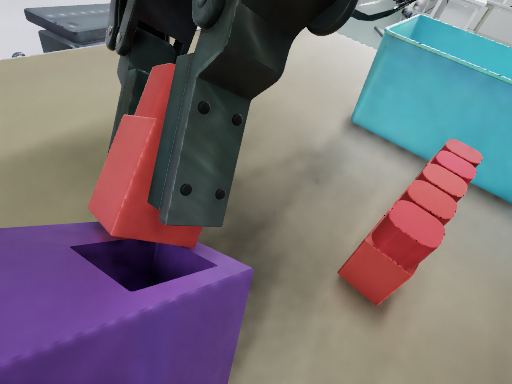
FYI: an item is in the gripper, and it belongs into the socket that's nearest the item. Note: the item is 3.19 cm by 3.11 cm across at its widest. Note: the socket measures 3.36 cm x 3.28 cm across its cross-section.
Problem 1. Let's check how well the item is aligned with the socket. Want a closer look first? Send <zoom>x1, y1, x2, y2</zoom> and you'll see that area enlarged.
<zoom>20, 140, 260, 380</zoom>
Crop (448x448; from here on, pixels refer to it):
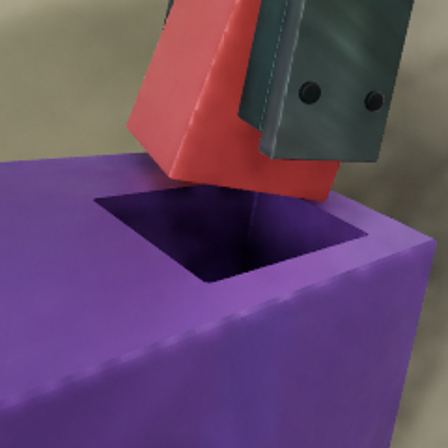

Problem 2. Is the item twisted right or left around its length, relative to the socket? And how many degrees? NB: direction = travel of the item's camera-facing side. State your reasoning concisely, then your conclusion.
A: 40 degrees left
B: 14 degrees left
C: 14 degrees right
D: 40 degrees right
Across its leading end, its midline runs from [144, 149] to [292, 176]
Matched to the socket, that would run from [152, 156] to [283, 170]
So it's rolled about 14° left
Answer: B

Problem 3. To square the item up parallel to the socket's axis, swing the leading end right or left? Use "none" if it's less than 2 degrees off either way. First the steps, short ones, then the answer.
Leading end at [226, 164]
10 mm back along its center line: [243, 118]
If it were straight, that would be at [234, 117]
The difference has a component of 9.0 px right
At about 5.22 px/mm, that's 9.0 / 5.22 = 1.7 mm
Its back end leans asin(1.7 / 10) = 10° that way, so its leading end points left
Answer: right

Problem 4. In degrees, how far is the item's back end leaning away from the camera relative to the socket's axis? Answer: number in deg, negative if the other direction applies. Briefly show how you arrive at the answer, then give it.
If it were straight, the item would be seen about 72° from end-on
It's seen about 77° from end-on
Its back end leans 77 - 72 = 5° away from the camera, so its leading end points towards the camera
Answer: 5

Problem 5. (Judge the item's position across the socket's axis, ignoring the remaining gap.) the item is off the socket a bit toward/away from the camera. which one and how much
away, 18.7 mm

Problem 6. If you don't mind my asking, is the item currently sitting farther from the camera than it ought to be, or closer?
farther

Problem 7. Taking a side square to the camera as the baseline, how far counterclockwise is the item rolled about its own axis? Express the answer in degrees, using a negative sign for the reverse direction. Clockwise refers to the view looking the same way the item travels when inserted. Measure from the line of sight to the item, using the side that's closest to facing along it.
26

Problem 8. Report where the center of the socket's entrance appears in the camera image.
[239, 217]

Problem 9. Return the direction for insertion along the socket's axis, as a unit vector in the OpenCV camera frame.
[-0.22, 0.97, 0.12]

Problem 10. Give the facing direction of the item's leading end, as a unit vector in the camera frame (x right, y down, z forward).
[-0.35, 0.94, -0.01]

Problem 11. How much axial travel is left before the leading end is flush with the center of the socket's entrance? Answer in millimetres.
3.4 mm

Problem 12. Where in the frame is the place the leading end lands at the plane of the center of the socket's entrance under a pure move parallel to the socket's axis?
[223, 180]

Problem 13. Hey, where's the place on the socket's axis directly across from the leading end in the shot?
[242, 199]
